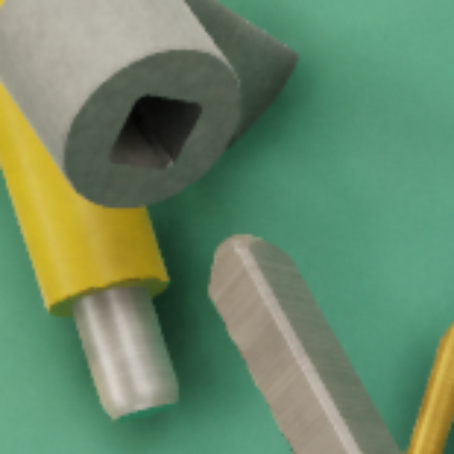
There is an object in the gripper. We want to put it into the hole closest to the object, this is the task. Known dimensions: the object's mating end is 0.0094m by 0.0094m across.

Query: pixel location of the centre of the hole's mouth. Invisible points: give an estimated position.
[155, 133]
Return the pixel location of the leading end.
[235, 250]
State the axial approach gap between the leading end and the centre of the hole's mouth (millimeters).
20.4 mm
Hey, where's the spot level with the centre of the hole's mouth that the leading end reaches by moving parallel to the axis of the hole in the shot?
[159, 141]
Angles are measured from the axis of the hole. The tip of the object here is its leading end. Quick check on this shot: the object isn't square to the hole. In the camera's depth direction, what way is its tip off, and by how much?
Away from the camera, 4.4°
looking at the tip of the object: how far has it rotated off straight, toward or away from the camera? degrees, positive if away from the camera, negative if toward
+4.4°
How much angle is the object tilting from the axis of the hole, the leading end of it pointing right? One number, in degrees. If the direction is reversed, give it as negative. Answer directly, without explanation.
5.2
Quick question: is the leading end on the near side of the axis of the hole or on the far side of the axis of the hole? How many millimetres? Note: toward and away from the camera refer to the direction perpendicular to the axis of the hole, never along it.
far side, 1.8 mm
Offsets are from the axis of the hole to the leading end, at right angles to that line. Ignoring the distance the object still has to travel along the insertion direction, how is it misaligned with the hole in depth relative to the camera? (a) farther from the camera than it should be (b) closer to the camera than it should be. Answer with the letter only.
a
